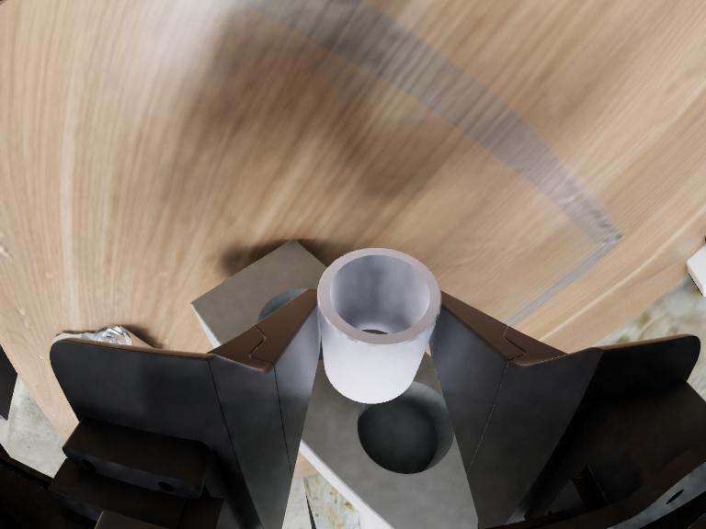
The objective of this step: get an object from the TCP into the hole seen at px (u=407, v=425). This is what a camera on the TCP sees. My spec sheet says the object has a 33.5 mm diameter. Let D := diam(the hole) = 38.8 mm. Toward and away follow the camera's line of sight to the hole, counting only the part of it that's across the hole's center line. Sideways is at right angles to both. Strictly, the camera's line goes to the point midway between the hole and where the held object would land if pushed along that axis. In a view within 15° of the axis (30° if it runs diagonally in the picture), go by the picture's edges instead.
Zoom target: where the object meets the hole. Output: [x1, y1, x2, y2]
[220, 239, 510, 529]
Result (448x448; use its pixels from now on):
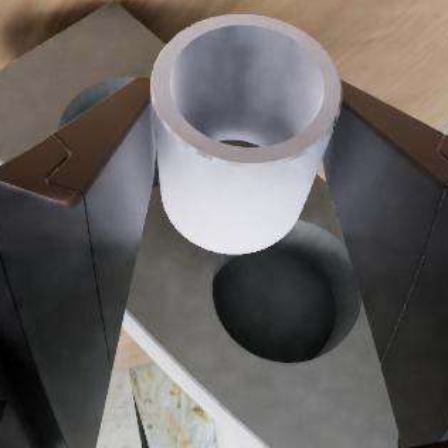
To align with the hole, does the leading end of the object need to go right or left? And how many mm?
right, 23.2 mm
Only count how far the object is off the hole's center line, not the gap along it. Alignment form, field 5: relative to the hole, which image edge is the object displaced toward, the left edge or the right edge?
Left edge
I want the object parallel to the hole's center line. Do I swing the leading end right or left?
left
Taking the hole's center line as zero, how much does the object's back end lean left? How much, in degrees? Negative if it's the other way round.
+3
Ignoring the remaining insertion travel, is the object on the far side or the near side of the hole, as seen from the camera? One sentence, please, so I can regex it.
It is on the far side.
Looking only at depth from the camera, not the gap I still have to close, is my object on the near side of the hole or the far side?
It's on the far side.
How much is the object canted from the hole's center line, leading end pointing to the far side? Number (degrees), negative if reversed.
0
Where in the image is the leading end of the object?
(233, 187)
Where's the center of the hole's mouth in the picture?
(289, 288)
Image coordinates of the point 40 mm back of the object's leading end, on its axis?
(247, 83)
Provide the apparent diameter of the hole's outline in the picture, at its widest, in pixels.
151 px
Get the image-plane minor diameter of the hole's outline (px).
142 px
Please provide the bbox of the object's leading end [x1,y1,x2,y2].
[160, 128, 303, 254]
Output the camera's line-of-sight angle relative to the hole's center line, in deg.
19 deg
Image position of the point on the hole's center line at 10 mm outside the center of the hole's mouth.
(298, 278)
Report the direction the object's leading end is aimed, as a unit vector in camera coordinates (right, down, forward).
[-0.02, 0.67, 0.74]
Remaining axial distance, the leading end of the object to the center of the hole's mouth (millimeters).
18.9 mm
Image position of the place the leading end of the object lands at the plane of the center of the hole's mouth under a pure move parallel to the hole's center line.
(224, 217)
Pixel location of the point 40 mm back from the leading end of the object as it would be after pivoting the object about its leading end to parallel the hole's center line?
(259, 89)
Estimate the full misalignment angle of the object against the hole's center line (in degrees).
3 deg
